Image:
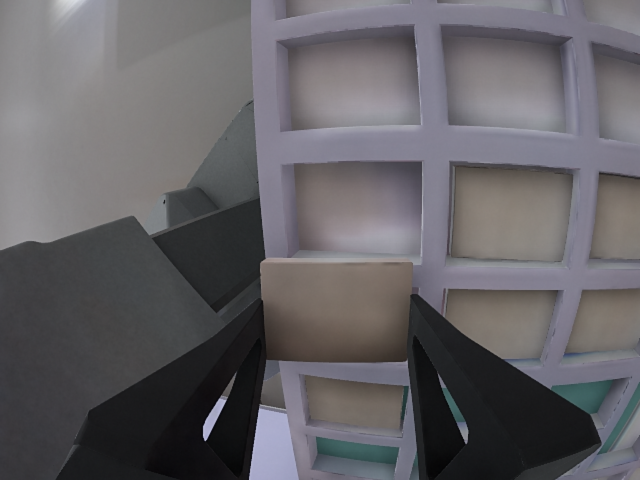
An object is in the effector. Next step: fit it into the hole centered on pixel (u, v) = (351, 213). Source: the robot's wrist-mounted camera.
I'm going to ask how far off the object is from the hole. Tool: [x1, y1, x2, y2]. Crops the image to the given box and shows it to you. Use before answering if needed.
[200, 90, 590, 480]
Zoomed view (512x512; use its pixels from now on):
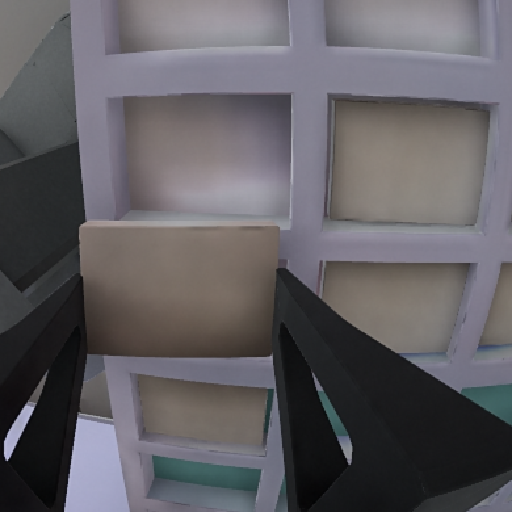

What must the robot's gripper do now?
Tilt the object's back end 11.6° left and 10.6° toward the bottom of the picture, pivoting on its leading end. Move the object 32 mm toward the top of the picture. Then slide it straight in.
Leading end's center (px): [179, 284]
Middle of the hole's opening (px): [198, 162]
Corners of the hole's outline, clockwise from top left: [106, 97], [293, 93], [290, 231], [116, 223]
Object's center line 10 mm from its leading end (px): [178, 296]
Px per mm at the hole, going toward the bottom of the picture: 3.3
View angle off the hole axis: 15.8°
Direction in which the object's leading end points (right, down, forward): [0.08, -0.10, 0.99]
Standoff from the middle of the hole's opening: 18 mm
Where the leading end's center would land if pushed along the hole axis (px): [192, 259]
